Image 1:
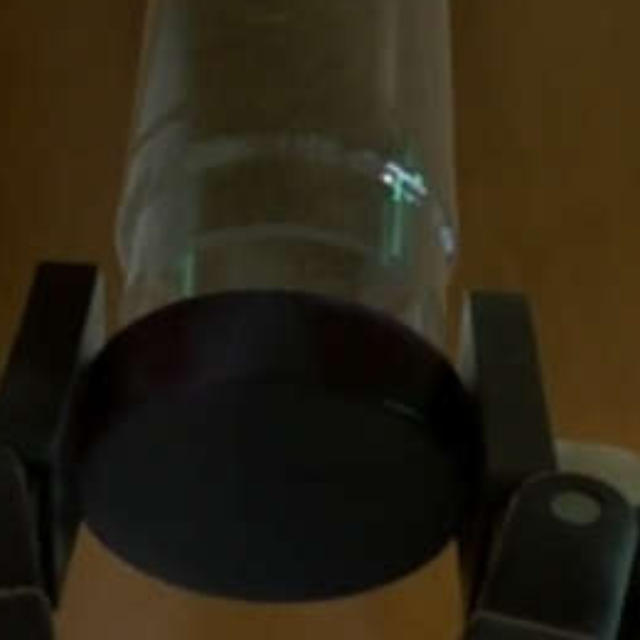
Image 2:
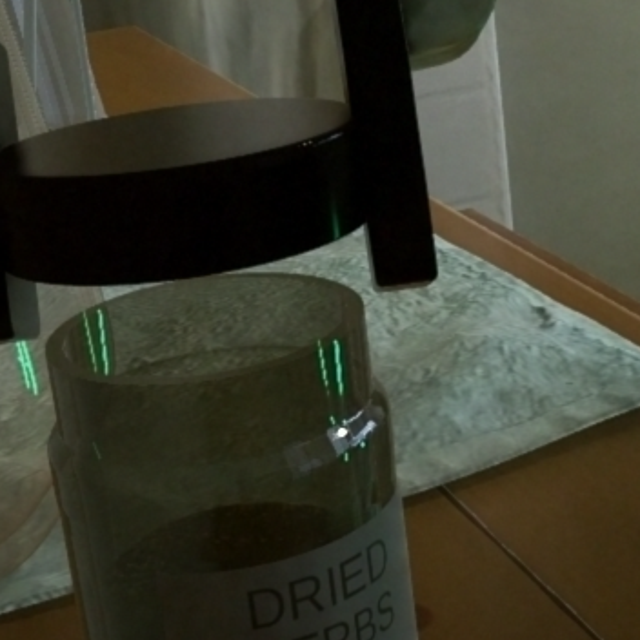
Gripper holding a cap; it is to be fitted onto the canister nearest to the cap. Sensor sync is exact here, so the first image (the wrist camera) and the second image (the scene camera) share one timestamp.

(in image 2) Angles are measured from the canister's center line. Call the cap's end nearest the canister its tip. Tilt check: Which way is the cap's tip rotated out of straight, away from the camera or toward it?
The tip is rotated 3.0° toward the camera.
